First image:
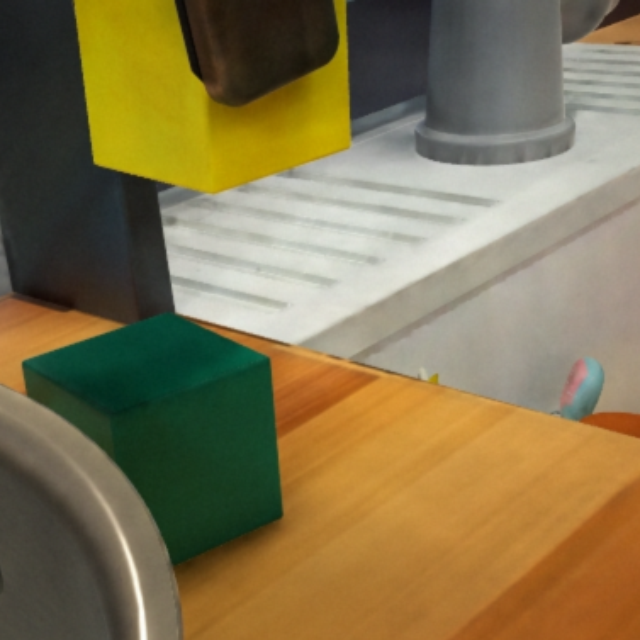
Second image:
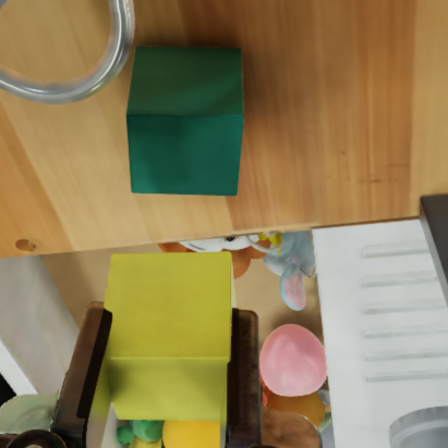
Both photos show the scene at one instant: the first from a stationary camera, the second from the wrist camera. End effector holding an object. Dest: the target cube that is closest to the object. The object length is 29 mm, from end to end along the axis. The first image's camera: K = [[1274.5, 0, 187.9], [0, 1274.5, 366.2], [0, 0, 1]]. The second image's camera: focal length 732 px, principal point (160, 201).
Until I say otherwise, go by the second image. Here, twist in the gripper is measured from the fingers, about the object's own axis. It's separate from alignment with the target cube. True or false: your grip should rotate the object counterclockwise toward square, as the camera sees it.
False
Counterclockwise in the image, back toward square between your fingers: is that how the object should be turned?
No
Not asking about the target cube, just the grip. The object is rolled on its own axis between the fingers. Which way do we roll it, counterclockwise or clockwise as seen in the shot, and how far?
Clockwise, 7.2°
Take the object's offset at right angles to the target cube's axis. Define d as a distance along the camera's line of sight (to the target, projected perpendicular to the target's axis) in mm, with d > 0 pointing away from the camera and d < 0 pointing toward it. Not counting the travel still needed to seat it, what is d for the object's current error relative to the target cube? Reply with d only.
17.9
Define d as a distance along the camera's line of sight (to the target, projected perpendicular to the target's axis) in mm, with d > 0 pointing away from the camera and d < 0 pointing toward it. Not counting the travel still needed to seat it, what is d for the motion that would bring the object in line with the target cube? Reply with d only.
-17.9
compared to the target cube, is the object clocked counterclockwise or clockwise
counterclockwise
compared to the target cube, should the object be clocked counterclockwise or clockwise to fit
clockwise
